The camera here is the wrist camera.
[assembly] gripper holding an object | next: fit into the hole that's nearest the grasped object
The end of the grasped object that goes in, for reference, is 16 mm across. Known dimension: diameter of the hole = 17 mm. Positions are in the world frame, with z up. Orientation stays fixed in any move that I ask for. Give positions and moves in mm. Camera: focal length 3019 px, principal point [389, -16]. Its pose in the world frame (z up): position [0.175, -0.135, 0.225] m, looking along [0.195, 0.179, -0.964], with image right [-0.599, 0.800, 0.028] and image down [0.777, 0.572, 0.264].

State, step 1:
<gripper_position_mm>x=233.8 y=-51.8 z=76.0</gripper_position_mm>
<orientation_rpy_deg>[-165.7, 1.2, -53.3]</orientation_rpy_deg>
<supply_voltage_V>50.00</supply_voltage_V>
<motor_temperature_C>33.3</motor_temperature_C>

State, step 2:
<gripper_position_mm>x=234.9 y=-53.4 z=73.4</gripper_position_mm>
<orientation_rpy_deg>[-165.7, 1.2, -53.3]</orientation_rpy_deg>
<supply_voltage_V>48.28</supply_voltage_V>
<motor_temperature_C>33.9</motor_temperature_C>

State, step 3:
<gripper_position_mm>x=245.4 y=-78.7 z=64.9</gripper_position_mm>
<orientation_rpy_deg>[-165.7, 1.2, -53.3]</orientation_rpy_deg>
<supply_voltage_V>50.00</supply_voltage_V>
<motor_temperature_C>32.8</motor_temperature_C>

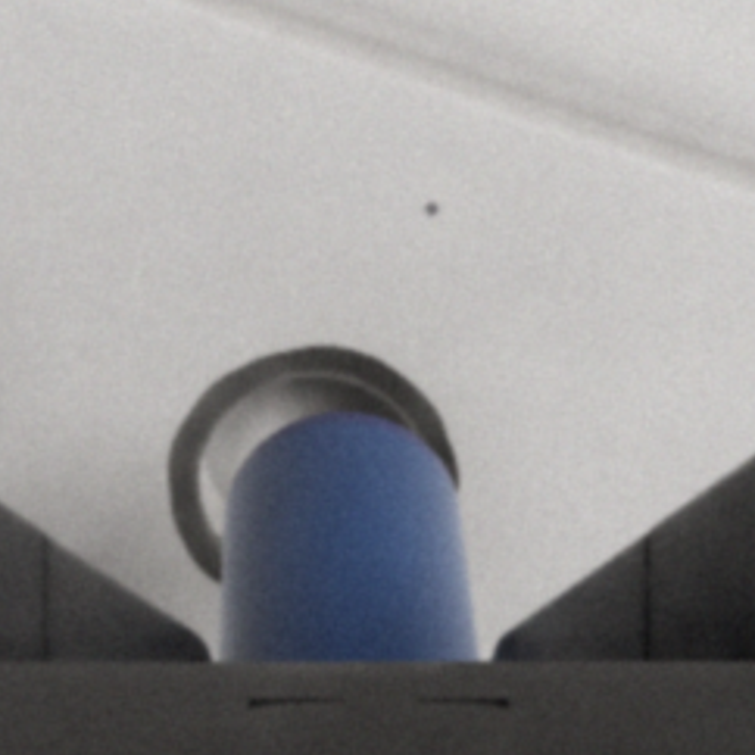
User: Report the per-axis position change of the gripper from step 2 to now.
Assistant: x=10.5 y=-25.3 z=-8.5
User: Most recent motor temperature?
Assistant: 32.8 C
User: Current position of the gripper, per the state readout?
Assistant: x=245.4 y=-78.7 z=64.9
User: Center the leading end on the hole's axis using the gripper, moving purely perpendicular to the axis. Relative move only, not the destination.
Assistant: x=7.1 y=2.8 z=0.0
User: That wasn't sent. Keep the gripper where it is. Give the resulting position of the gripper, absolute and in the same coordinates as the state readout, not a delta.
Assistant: x=245.4 y=-78.7 z=64.9
